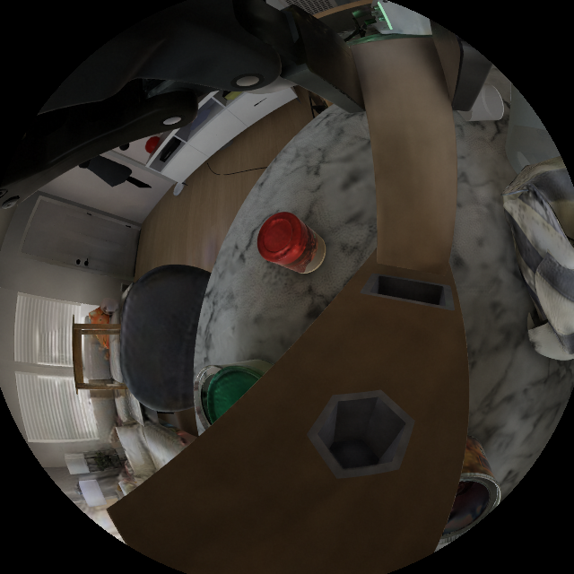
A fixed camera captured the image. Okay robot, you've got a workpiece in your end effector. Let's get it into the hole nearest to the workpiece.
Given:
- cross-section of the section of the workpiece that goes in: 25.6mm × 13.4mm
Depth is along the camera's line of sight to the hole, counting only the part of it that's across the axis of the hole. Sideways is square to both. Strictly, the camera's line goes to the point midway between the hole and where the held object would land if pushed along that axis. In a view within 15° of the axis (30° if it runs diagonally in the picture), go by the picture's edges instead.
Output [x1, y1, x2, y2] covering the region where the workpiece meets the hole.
[244, 50, 574, 380]
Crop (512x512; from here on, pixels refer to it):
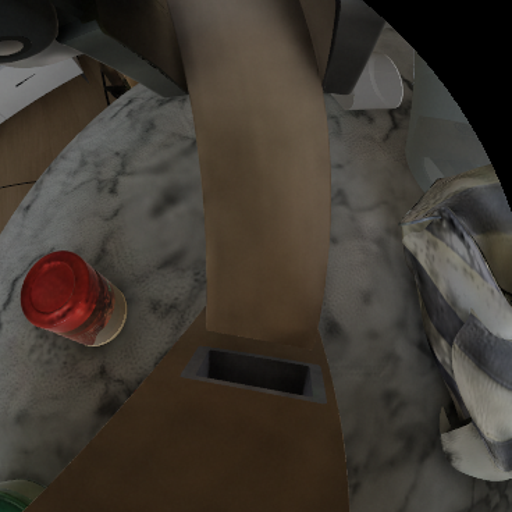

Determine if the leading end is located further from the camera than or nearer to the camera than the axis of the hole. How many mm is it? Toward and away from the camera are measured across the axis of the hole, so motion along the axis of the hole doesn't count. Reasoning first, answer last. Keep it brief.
Leading end at [262, 327], hole at [256, 370]
Gap along the axis ≈ 10.0 mm
Pushed straight in, it lands at [257, 365]
Its miss has a component of 4.8 px further from the camera
Scale that way ≈ 1.77 px/mm
Offset = 4.8 / 1.77 = 2.7 mm
Answer: 2.7 mm further

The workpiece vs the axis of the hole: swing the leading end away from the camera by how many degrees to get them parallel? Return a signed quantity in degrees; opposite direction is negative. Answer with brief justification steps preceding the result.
If it were straight, the workpiece would be seen about 71° from end-on
It's seen about 64° from end-on
Its rear end leans 71 - 64 = 7° nearer to the camera, so its leading end points further from the camera
Answer: -7

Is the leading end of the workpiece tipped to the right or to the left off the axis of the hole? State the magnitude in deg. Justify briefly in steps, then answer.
Leading end at [262, 327]
50 mm back along its center line: [258, 102]
If it were straight, that would be at [255, 109]
The difference has a component of 3.5 px to the right
At about 4.67 px/mm, that's 3.5 / 4.67 = 0.7 mm
Its rear end leans asin(0.7 / 50) = 1° that way, so its leading end points to the left
Answer: 1° left
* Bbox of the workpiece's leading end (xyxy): [205, 308, 313, 351]
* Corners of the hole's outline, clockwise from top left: [209, 349], [309, 366], [313, 397], [194, 375]
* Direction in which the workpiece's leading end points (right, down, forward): [0.18, 0.83, 0.53]
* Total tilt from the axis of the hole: 8°
